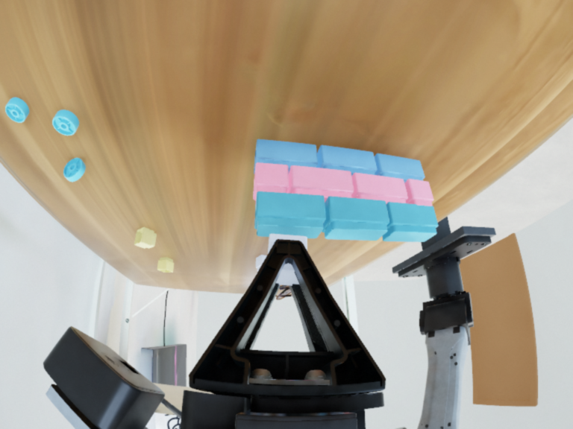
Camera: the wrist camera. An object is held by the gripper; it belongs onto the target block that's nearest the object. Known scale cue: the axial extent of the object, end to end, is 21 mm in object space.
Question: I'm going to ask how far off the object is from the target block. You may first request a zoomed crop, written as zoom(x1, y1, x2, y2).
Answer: zoom(190, 190, 320, 320)
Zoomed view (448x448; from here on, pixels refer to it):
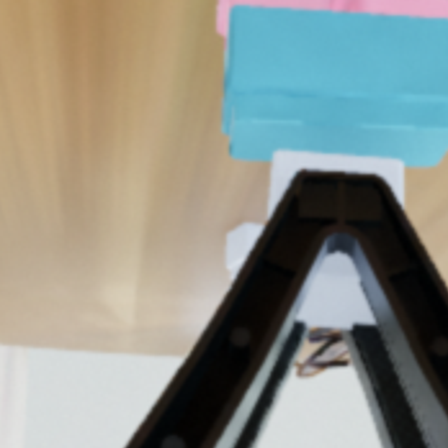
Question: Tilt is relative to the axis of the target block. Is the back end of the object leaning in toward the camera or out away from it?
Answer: toward
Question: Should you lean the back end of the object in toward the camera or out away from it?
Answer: away
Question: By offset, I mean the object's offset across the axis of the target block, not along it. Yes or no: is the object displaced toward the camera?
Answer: Yes
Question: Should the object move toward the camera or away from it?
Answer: away
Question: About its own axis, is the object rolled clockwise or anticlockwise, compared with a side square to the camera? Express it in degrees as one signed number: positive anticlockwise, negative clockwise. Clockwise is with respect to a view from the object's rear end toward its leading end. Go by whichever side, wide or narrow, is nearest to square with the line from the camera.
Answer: -4
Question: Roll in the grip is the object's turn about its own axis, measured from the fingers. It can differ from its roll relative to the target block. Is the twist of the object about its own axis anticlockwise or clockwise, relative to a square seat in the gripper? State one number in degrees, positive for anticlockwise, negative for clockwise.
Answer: 0
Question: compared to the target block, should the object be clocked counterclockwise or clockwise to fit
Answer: clockwise
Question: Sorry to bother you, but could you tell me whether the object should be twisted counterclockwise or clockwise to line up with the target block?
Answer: Clockwise
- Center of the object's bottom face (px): (333, 189)
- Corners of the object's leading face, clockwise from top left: (273, 148), (404, 158), (386, 225), (269, 217)
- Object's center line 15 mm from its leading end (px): (330, 270)
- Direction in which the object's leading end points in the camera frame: [0.03, -0.76, 0.64]
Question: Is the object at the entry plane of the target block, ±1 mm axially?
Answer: No
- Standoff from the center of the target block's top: 9.2 mm
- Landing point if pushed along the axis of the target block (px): (332, 136)
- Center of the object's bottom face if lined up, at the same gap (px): (343, 197)
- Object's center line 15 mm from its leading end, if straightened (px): (335, 279)
